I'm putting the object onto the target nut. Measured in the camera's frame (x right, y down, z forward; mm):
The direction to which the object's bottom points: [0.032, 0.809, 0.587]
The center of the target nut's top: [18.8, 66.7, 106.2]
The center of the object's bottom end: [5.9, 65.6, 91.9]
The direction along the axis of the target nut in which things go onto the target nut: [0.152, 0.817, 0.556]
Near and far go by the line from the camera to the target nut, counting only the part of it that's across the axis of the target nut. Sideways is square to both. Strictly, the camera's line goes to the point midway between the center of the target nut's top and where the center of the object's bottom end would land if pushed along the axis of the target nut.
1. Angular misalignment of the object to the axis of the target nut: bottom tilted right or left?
Left
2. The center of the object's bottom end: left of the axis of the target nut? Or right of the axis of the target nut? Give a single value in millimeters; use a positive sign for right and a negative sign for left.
-12.5
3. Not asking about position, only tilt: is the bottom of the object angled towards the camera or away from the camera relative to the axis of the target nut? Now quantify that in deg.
Away, 2°
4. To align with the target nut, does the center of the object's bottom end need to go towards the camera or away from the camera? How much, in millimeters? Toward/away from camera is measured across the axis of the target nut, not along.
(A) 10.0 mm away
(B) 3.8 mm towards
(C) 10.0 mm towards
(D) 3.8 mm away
A
